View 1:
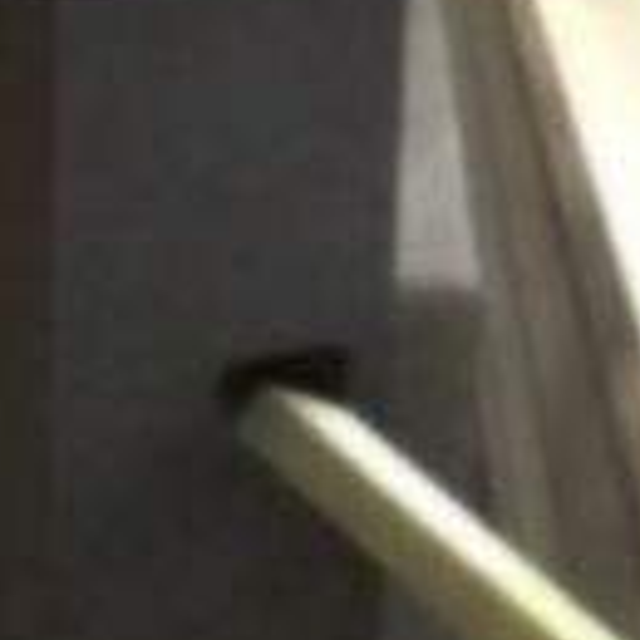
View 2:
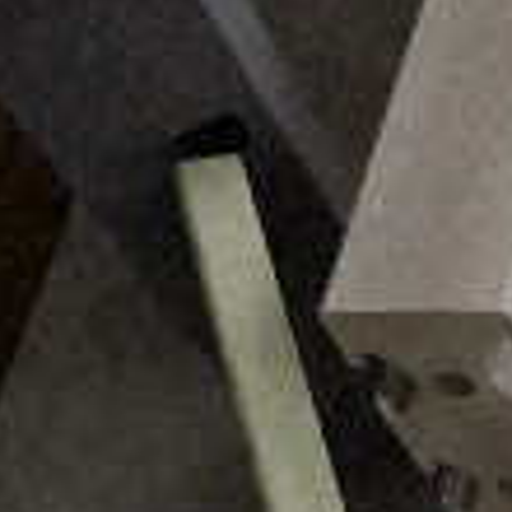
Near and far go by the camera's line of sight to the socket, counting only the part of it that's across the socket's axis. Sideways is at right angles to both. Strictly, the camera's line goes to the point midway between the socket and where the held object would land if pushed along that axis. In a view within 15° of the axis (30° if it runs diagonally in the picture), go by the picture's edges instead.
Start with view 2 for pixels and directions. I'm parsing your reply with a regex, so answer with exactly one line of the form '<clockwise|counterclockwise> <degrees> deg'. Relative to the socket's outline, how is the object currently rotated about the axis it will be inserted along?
clockwise 27 deg
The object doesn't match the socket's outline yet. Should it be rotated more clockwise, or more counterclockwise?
It should be rotated more counterclockwise.
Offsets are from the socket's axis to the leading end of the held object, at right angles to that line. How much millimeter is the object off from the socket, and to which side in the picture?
0.6 mm to the left
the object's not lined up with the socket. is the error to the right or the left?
to the left
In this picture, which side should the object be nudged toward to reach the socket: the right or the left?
It should be nudged toward the right.
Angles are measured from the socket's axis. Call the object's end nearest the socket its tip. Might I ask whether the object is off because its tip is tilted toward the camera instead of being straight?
Yes
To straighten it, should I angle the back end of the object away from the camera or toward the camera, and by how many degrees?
Toward the camera, 6 degrees
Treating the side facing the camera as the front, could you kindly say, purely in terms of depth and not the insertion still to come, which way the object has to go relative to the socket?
Toward the front
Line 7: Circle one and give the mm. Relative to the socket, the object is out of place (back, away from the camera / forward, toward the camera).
Back, away from the camera, 0.9 mm
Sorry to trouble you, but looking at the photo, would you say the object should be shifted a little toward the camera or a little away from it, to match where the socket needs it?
toward
